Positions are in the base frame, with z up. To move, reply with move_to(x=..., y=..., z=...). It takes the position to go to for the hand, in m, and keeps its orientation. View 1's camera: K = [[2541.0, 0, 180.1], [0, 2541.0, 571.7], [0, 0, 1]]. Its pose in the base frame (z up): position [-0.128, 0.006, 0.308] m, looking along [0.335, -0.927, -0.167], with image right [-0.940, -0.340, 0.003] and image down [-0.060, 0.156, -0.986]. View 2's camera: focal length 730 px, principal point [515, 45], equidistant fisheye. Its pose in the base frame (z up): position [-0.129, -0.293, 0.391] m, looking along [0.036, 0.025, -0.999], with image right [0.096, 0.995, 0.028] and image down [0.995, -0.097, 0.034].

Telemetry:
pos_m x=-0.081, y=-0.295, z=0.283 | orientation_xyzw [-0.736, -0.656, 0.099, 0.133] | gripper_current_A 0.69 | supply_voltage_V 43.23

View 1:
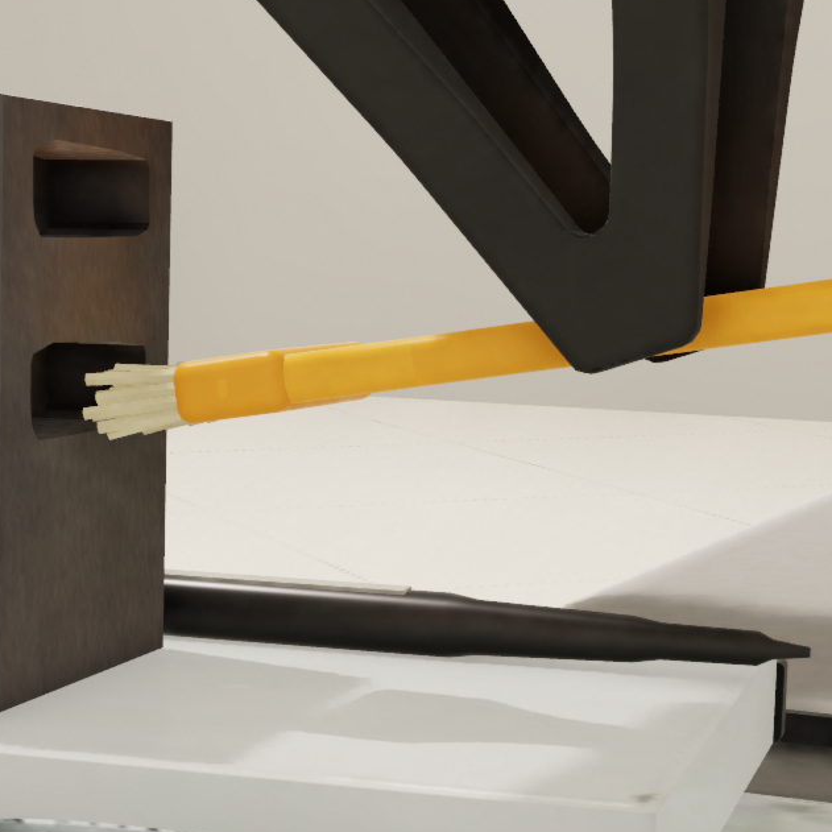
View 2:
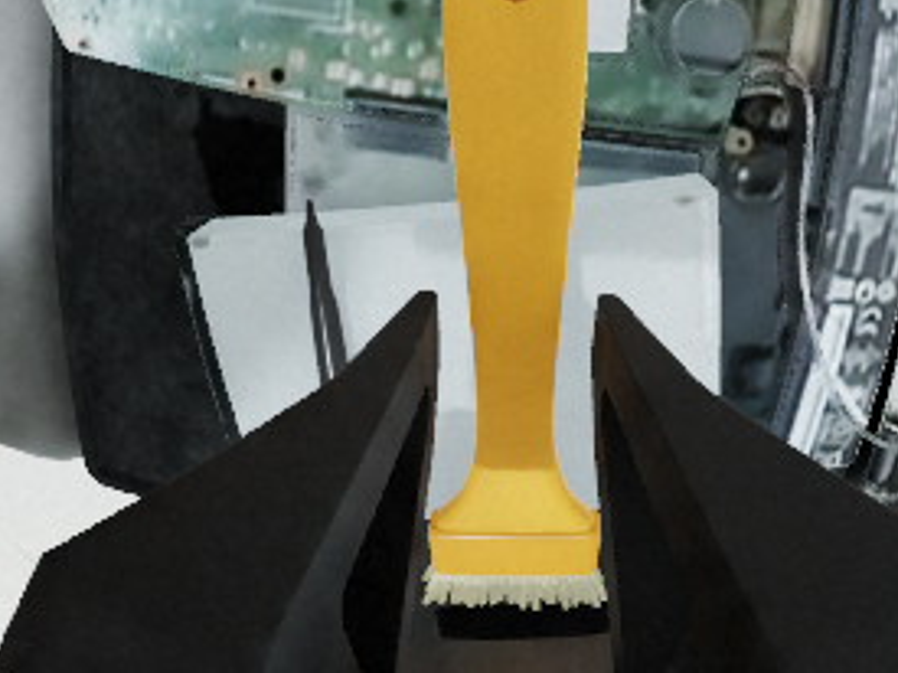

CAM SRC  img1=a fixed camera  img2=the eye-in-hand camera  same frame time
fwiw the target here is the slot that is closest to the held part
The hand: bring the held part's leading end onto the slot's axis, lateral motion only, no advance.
move_to(x=-0.081, y=-0.293, z=0.285)
